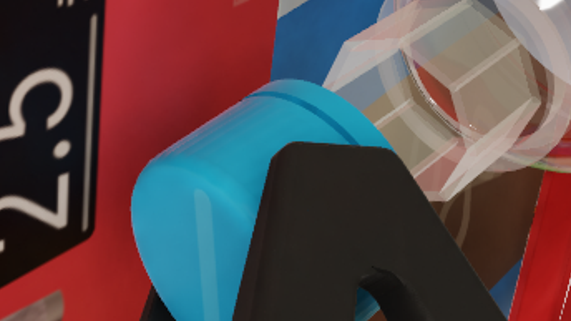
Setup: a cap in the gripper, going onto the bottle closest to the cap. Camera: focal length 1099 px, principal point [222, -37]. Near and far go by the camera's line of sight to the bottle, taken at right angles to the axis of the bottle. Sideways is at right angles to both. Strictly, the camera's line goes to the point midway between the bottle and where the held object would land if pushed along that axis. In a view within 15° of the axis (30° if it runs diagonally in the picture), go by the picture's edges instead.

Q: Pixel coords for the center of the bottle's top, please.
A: [394, 120]

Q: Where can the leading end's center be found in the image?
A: [326, 188]

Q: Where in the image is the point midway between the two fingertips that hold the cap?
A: [272, 194]

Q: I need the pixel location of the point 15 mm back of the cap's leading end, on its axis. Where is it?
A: [242, 251]

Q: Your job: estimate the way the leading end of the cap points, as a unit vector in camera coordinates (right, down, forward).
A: [0.71, -0.36, 0.61]

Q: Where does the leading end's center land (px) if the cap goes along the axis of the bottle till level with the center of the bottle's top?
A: [392, 140]

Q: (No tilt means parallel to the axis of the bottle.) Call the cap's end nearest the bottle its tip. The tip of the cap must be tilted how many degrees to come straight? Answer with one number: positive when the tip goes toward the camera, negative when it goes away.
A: -5.8°

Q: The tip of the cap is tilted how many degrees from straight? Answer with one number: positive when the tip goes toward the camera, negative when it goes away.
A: +5.8°

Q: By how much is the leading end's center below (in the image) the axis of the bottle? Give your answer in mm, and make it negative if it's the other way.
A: 1.9

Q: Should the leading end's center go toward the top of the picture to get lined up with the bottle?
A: yes

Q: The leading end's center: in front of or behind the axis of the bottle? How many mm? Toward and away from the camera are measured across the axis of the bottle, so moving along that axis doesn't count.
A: 2.4 mm behind
